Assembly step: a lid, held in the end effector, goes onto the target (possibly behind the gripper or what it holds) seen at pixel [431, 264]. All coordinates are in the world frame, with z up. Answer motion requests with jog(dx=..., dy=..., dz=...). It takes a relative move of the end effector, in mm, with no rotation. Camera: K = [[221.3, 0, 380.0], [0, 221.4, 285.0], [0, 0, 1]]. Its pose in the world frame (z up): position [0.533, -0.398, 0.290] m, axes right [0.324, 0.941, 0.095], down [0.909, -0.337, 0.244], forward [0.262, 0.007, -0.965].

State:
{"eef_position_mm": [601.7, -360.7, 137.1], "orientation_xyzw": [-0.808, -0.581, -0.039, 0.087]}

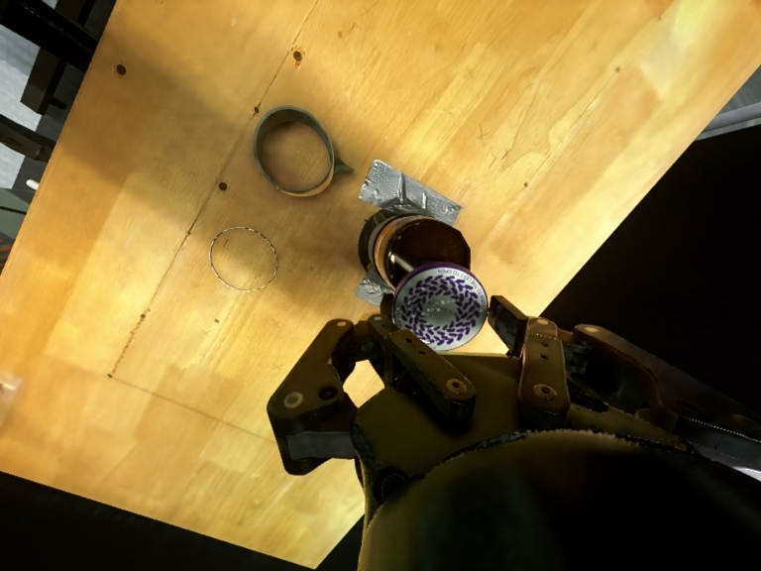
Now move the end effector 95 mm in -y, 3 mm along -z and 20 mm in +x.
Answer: jog(dx=20.0, dy=-95.0, dz=-3.0)
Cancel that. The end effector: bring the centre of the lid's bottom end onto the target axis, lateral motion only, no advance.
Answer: jog(dx=-29.4, dy=6.2, dz=0.0)
